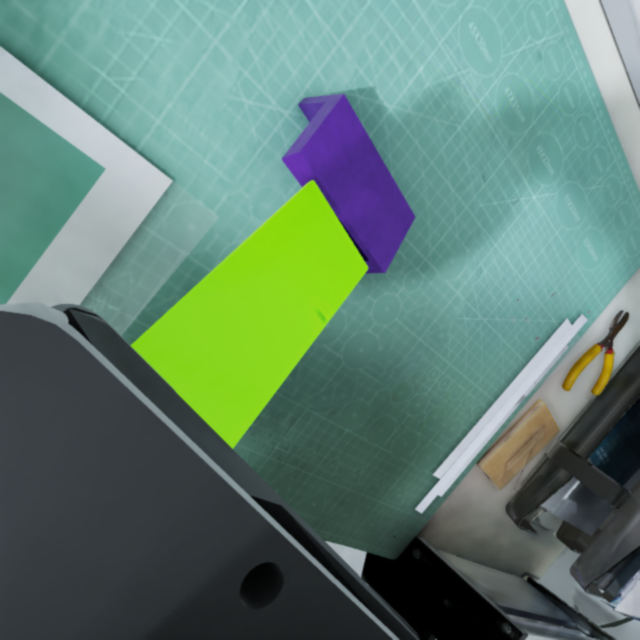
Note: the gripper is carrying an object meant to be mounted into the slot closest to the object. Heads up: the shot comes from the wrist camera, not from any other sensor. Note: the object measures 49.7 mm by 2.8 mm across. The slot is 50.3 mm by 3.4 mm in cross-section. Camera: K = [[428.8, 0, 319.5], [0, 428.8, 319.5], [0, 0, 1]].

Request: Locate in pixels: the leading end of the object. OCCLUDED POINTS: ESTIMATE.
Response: [340, 226]
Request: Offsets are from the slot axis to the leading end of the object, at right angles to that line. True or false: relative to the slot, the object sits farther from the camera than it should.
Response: False
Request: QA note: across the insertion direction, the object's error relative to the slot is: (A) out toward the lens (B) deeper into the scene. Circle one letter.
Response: A
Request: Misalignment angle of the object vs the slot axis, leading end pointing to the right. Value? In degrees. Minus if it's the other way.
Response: 7
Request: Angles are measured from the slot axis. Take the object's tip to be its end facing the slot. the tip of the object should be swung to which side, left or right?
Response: left
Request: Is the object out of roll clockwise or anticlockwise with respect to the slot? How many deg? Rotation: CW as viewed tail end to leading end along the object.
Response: 6° anticlockwise
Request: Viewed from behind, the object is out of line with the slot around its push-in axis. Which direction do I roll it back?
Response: Clockwise
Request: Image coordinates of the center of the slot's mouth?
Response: [342, 227]
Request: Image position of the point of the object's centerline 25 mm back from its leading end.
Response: [313, 257]
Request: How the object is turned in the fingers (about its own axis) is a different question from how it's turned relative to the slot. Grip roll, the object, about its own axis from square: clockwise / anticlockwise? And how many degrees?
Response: 1° clockwise
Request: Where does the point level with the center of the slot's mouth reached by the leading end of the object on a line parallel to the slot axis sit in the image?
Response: [351, 209]
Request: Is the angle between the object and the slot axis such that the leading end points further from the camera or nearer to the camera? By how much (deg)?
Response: 10° further
